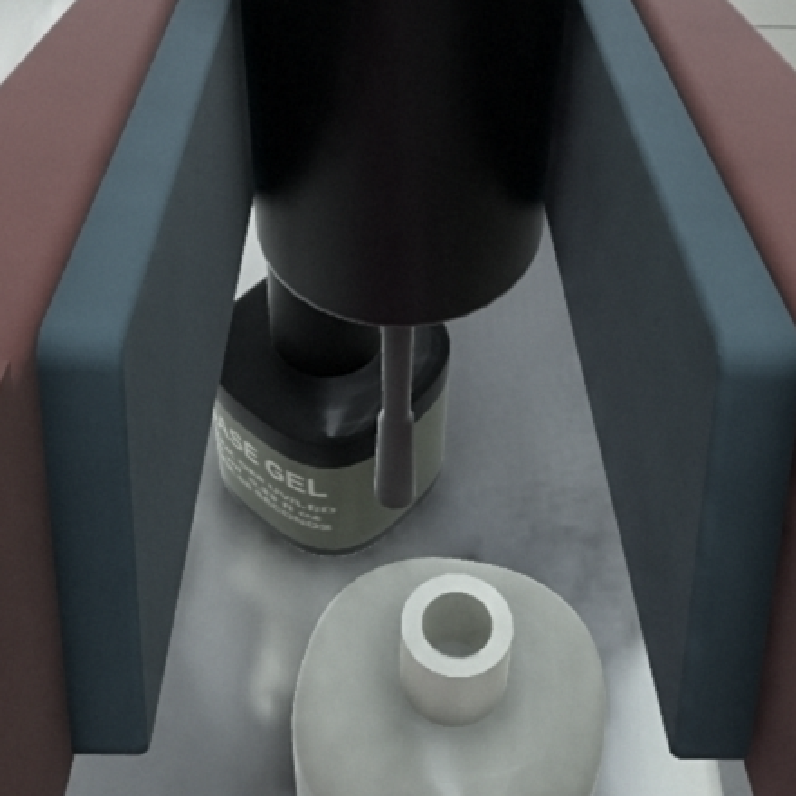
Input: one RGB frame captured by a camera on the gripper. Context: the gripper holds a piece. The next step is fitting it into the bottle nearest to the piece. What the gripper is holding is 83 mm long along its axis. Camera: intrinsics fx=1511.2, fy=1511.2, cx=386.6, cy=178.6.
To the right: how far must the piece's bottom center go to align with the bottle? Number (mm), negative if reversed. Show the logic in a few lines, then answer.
Bottom at (395, 491), bottle at (457, 624)
Gap along the axis ≈ 14.4 mm
Pushed straight in, it lands at (393, 569)
Its miss has a component of 66.5 px to the left
Scale that way ≈ 9.91 px/mm
Offset = 66.5 / 9.91 = 6.7 mm
Final answer: 6.7

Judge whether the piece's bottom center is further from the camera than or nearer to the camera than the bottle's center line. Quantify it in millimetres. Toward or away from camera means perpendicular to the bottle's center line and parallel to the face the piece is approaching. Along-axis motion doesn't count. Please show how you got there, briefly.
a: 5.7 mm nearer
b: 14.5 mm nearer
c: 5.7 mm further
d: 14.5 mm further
Bottom at (395, 491), bottle at (457, 624)
Gap along the axis ≈ 14.4 mm
Pushed straight in, it lands at (393, 569)
Its miss has a component of 50.8 px further from the camera
Scale that way ≈ 8.97 px/mm
Offset = 50.8 / 8.97 = 5.7 mm
Final answer: c
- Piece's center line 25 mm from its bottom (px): (397, 326)
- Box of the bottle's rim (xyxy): [421, 591, 493, 657]
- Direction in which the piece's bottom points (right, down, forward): [0.00, 0.70, 0.71]
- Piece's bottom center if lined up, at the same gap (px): (463, 548)
